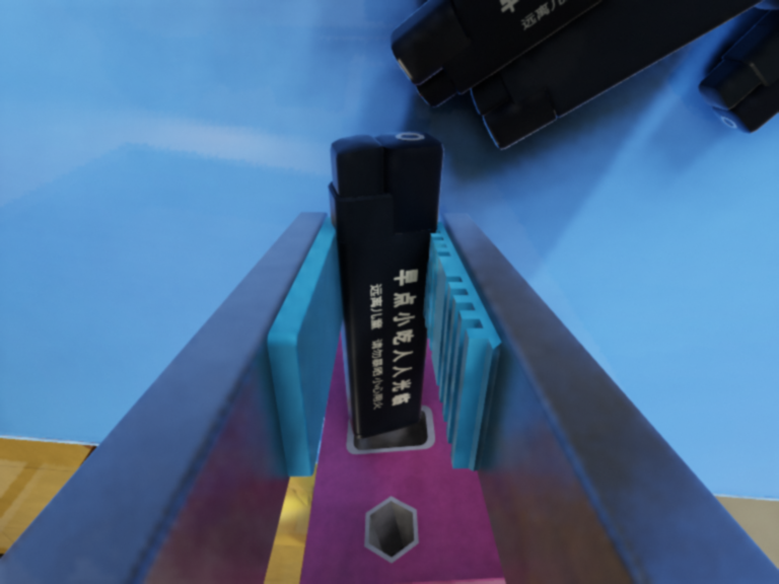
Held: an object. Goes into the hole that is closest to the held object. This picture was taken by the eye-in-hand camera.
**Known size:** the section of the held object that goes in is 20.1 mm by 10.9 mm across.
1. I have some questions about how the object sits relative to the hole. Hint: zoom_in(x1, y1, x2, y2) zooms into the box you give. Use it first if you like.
zoom_in(230, 230, 530, 530)
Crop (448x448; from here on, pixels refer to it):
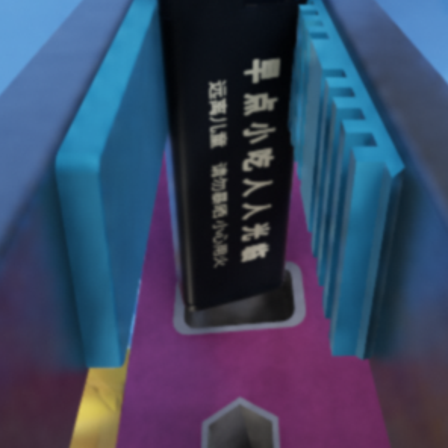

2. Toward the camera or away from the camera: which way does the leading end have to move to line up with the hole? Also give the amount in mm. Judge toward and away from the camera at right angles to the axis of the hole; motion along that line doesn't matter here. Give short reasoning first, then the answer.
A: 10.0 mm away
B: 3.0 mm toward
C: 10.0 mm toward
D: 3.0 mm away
Leading end at [229, 280], hole at [238, 296]
Gap along the axis ≈ 1.5 mm
Pushed straight in, it lands at [230, 284]
Its miss has a component of 13.2 px away from the camera
Scale that way ≈ 4.41 px/mm
Offset = 13.2 / 4.41 = 3.0 mm
Answer: B

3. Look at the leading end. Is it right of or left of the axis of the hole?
left

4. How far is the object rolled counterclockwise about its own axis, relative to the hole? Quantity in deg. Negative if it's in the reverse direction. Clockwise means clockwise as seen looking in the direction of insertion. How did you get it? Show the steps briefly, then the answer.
Across its leading end, its midline runs from [179, 292] to [277, 267]
Matched to the hole, that would run from [178, 280] to [280, 279]
So it's rolled about 16° counterclockwise
Answer: 16

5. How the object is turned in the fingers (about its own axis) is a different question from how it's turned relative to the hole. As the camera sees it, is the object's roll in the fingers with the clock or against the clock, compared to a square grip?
against the clock

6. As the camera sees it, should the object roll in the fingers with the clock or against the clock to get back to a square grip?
with the clock

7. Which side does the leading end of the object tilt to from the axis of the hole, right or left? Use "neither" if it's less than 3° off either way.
left

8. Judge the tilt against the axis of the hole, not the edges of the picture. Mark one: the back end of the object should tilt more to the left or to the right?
left

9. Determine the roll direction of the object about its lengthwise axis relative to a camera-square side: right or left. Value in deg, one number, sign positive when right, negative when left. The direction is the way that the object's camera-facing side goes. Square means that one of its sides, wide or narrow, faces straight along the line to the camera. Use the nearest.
16
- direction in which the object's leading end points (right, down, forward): [-0.01, 0.81, 0.58]
